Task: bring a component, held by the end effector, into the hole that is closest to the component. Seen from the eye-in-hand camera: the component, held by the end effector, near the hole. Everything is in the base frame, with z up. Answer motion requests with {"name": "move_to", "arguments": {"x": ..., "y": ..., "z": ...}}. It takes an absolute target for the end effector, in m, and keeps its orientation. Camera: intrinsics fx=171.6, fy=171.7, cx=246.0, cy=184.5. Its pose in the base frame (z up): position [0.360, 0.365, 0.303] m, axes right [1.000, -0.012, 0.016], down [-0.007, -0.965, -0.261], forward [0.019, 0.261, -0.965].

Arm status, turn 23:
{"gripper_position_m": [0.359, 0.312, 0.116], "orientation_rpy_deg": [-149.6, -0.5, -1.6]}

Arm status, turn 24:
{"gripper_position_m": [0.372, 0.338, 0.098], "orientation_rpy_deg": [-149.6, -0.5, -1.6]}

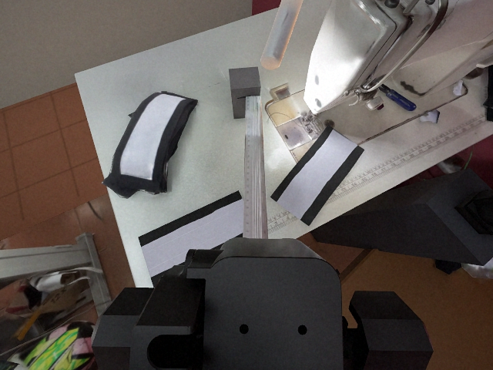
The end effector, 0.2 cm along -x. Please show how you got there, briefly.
Now at [0.372, 0.338, 0.098]
Move by [-0.002, 0.000, 0.000]
x: 0.372 - 0.002 = 0.370
y: 0.338 + 0.000 = 0.338
z: 0.098 + 0.000 = 0.098
So: {"name": "move_to", "arguments": {"x": 0.370, "y": 0.338, "z": 0.098}}

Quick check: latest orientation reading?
[-149.6, -0.5, -1.6]

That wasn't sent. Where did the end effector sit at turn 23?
[0.359, 0.312, 0.116]
